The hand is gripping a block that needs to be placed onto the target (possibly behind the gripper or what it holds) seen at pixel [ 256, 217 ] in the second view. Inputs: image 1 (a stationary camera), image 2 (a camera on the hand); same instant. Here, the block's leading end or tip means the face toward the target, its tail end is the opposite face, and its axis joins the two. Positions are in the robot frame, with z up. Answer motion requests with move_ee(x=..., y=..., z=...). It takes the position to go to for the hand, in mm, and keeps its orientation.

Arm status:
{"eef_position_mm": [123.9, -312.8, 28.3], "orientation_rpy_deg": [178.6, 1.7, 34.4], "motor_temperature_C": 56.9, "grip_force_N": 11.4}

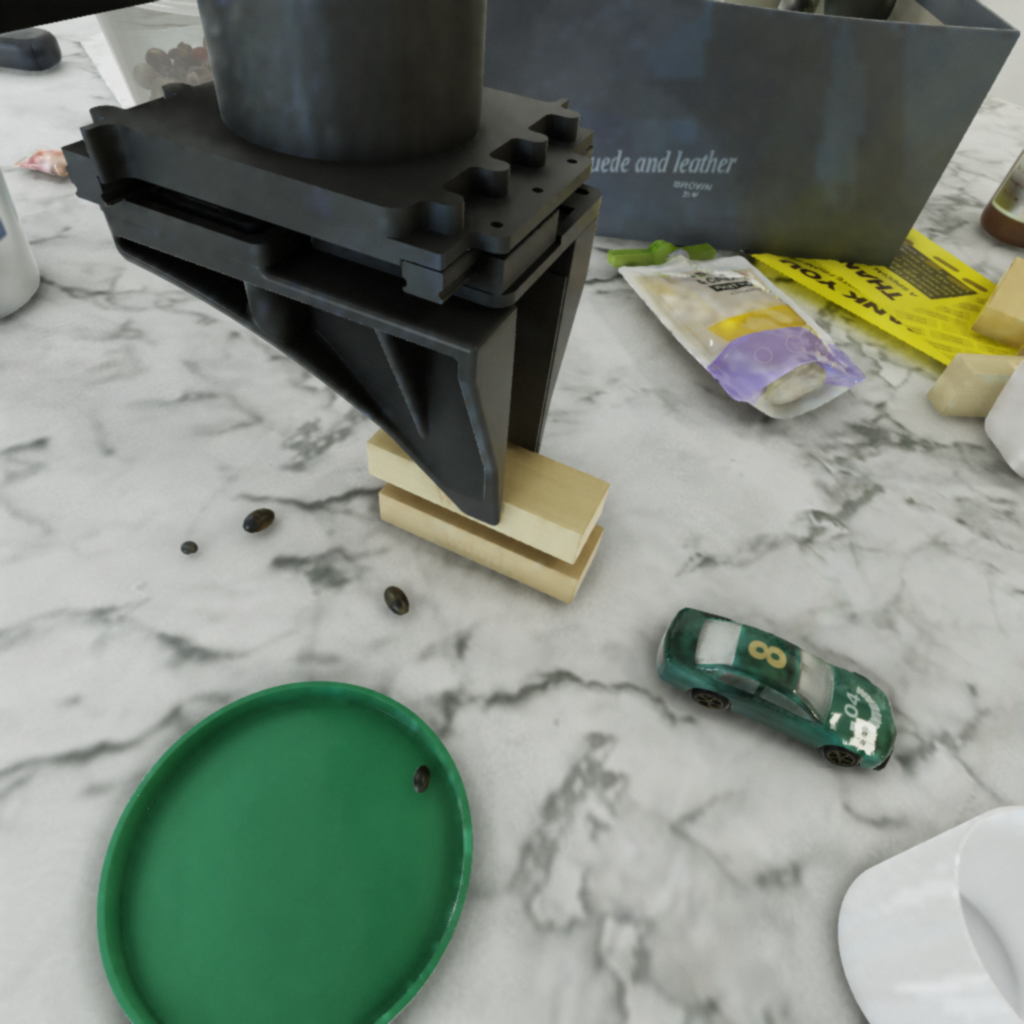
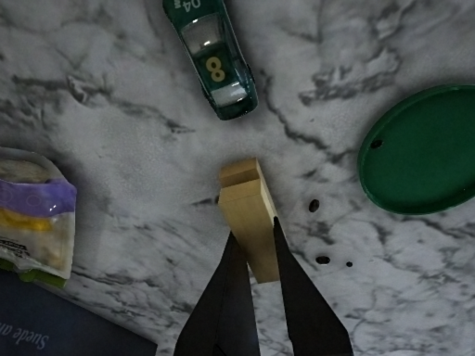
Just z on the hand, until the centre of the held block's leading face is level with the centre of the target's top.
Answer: move_ee(x=123.9, y=-312.8, z=20.1)
